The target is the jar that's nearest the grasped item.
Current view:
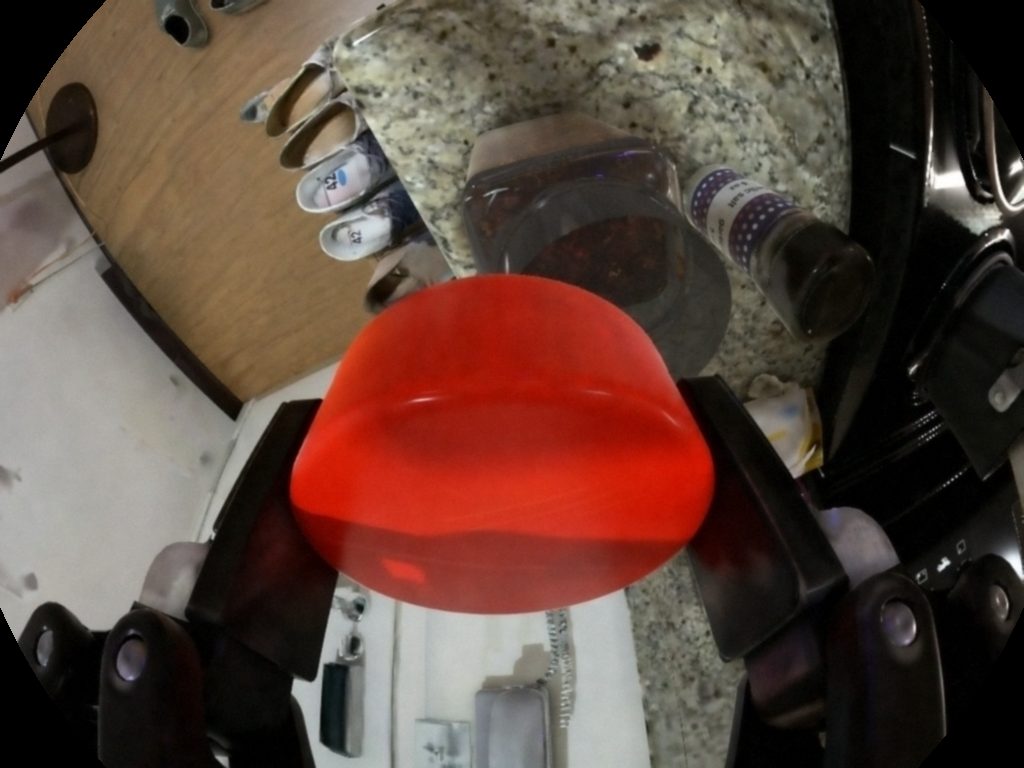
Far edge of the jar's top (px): [628, 414]
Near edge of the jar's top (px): [607, 217]
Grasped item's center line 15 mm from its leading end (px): [505, 510]
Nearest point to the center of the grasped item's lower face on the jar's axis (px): [652, 407]
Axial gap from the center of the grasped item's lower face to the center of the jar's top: 20 mm
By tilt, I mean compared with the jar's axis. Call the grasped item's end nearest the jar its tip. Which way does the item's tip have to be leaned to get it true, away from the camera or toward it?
Toward
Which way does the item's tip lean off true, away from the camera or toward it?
Away
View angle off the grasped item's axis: 46°
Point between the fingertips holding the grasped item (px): [501, 423]
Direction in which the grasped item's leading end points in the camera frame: [-0.04, -0.62, 0.78]
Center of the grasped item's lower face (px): [502, 433]
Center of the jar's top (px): [622, 335]
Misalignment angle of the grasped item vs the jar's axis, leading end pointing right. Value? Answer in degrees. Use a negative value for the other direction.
-1
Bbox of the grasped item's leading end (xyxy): [336, 272, 667, 521]
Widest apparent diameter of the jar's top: 243 px
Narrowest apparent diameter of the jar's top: 191 px
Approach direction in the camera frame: [-0.05, -0.69, 0.72]
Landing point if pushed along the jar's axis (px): [498, 355]
